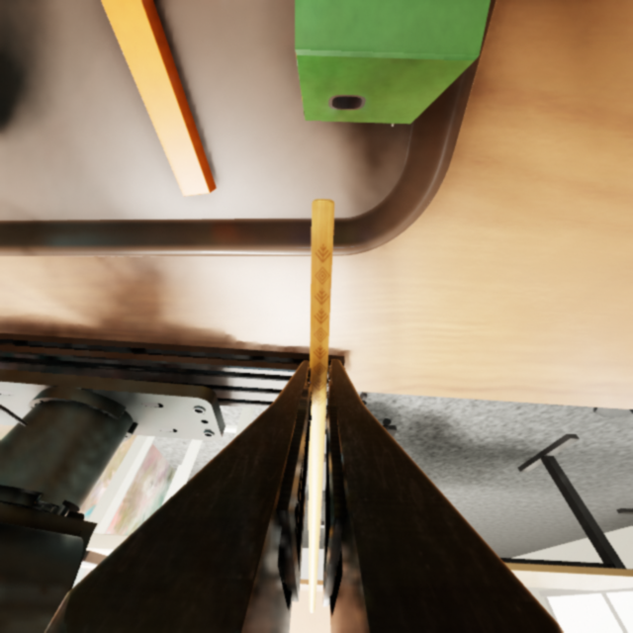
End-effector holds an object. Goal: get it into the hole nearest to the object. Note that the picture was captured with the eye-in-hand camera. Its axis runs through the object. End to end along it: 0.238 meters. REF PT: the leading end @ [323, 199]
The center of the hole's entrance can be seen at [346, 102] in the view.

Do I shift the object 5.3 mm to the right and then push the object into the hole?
Yes. It's already straight, so go ahead.
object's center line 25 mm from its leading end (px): [321, 281]
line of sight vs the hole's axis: 71°
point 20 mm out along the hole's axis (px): [341, 188]
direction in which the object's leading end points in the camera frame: [0.02, -0.93, -0.36]
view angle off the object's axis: 86°
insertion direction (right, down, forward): [0.03, -0.93, -0.38]
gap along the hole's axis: 23.1 mm
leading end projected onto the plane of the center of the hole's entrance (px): [326, 103]
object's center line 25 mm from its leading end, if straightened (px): [320, 281]
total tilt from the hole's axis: 1°
